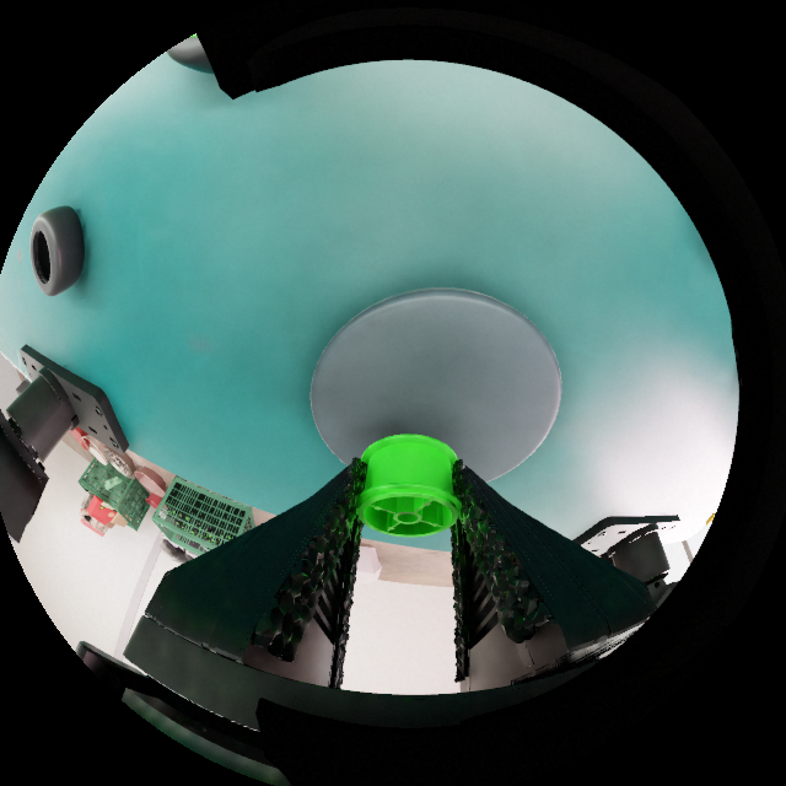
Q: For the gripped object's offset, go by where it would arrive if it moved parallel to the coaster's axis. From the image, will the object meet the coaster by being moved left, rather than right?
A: No

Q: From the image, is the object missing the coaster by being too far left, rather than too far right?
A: Yes

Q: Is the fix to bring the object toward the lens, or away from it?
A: Toward the lens, 3.2 mm.

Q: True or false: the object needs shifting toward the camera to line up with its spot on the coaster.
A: True

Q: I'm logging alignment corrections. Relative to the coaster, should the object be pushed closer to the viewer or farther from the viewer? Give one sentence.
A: It should be pushed closer to the viewer.
